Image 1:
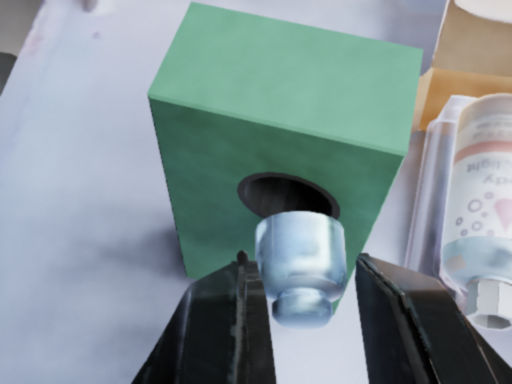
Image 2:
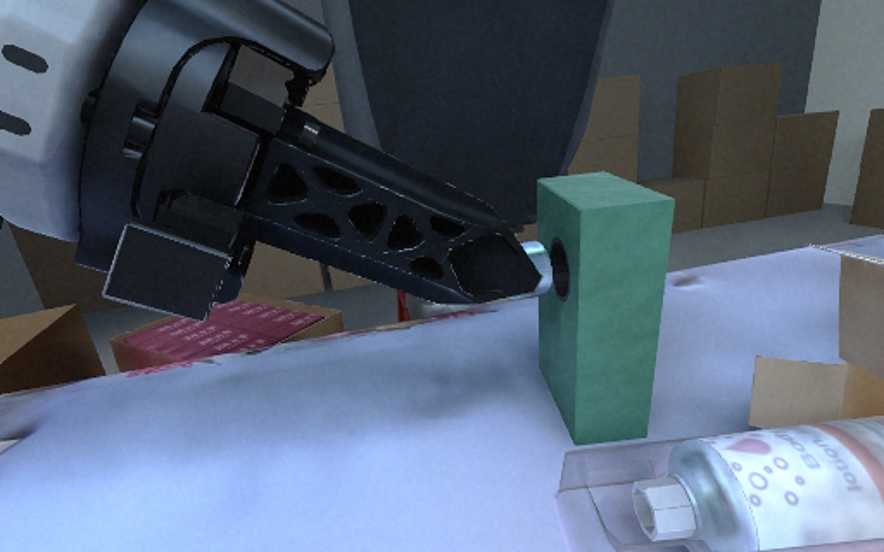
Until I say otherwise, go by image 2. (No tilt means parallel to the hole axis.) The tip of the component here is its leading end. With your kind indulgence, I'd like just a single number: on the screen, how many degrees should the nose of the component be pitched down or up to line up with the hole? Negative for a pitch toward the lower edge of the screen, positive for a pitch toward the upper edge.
-4°
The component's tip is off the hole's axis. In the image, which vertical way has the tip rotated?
Up
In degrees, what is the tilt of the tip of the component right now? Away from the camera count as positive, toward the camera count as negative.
+14°
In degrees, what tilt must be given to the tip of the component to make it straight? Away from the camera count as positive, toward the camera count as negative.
-14°
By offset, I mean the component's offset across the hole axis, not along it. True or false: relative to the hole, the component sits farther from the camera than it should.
False
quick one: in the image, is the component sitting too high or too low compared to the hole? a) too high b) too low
a
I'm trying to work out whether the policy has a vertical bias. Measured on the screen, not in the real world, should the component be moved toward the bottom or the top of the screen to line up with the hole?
Bottom
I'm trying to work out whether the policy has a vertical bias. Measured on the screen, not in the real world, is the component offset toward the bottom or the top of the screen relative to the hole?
Top
